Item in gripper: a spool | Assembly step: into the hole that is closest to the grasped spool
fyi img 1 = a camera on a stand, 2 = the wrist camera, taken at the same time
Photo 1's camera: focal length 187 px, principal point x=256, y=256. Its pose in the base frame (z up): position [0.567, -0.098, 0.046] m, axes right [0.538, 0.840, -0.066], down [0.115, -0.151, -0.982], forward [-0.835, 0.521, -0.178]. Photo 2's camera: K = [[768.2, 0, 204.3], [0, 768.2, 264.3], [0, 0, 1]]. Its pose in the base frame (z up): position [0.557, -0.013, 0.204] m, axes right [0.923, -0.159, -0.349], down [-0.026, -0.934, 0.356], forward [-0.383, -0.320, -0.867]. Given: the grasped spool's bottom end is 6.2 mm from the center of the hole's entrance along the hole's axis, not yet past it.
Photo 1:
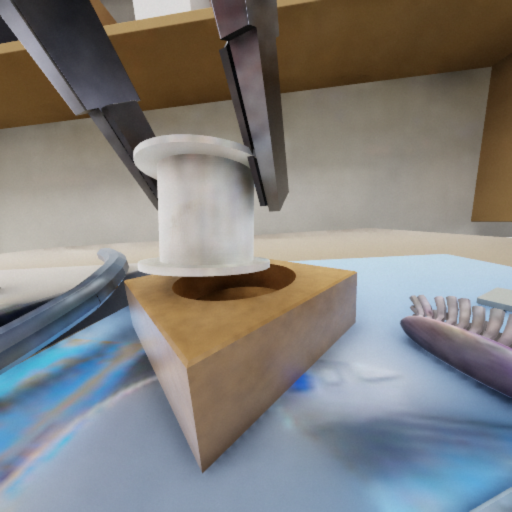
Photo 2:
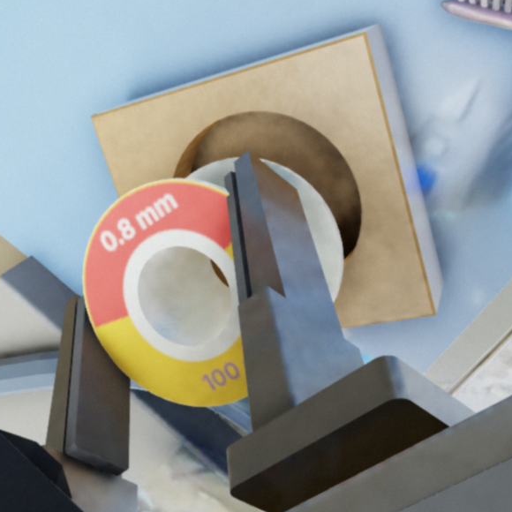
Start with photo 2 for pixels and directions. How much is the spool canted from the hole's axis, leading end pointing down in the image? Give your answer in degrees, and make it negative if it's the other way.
6.3
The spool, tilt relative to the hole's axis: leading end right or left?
right
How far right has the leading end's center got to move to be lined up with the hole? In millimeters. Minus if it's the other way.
2
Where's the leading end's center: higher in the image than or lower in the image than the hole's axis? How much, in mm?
10 mm lower
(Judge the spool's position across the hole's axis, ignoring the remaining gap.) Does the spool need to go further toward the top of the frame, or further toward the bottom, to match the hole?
Further toward the top
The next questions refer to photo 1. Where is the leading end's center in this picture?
x=209, y=265
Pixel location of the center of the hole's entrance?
x=235, y=276
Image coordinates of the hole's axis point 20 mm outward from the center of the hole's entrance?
x=231, y=229
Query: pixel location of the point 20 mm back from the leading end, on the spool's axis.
x=208, y=215
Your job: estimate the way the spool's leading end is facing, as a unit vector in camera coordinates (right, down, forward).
[-0.01, 1.00, 0.08]
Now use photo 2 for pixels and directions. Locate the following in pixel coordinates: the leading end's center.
x=247, y=255
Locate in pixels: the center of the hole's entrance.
x=262, y=210
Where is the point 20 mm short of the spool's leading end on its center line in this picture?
x=216, y=275
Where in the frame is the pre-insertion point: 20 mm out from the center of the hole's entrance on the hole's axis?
x=237, y=235
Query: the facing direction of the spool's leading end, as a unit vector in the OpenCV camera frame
[0.40, -0.24, 0.88]
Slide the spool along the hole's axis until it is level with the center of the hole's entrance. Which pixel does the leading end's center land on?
x=254, y=246
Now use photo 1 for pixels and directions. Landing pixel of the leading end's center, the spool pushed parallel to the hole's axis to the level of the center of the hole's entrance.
x=211, y=279
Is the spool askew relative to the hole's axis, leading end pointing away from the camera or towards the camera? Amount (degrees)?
4.7° towards
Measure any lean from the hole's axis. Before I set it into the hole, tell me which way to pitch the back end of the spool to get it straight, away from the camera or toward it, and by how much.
Toward the camera by 4.7°
